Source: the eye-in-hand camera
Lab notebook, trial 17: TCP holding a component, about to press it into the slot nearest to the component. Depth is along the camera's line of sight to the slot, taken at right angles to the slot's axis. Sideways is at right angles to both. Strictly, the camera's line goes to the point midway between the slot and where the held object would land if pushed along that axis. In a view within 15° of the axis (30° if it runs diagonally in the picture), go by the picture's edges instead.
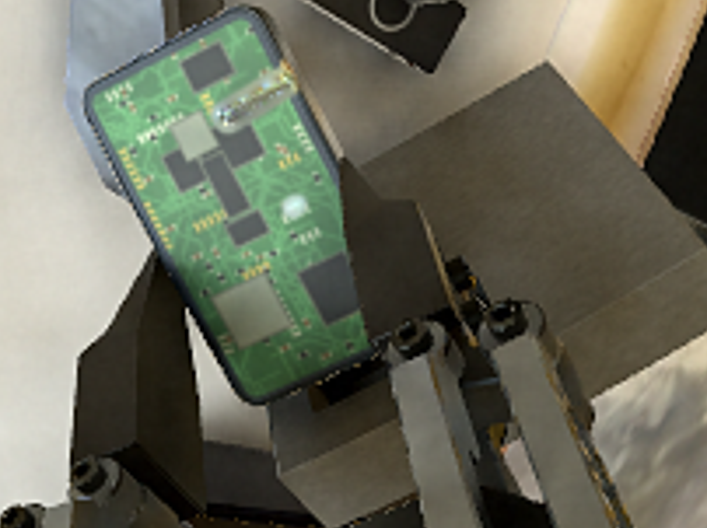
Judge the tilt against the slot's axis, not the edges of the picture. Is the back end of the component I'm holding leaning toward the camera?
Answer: No.
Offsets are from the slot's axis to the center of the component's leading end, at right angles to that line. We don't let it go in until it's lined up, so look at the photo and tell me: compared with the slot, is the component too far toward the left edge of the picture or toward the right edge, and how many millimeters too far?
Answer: Toward the left edge, 12 mm
